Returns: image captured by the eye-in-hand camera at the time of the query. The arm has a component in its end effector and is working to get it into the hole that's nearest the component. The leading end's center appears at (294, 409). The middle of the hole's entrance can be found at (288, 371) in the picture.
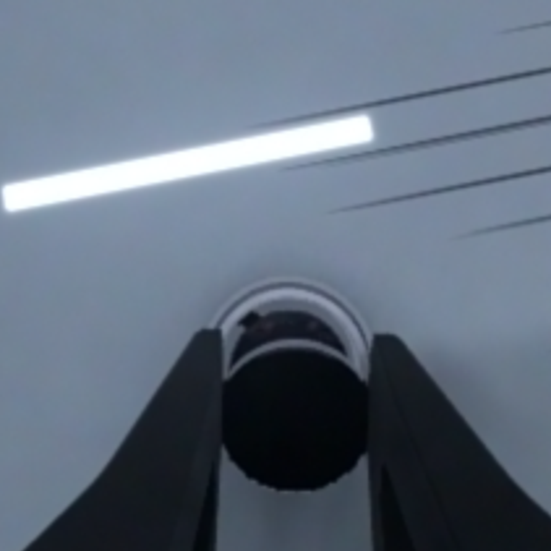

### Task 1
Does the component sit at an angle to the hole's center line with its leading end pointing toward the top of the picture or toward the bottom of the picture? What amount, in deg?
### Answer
Can't tell exactly from this view: somewhere between 26 deg up and 3 deg down. I'd look again from closer, or from another side.
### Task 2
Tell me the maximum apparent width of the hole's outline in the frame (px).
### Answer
147 px
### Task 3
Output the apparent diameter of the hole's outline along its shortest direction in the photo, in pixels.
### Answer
140 px
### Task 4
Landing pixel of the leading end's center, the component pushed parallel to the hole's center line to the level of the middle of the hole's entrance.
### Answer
(290, 383)
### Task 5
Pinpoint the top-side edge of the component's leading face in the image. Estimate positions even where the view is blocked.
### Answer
(294, 336)
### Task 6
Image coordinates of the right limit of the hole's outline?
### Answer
(359, 371)
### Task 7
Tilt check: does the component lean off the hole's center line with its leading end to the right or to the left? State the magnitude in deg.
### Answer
Can't tell exactly from this view: probably between 18 deg left and 13 deg right. A closer look or another angle would help.
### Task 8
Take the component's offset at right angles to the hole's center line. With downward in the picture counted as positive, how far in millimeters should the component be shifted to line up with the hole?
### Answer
-1.9 mm
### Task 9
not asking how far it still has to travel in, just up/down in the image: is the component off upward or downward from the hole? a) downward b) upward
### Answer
a
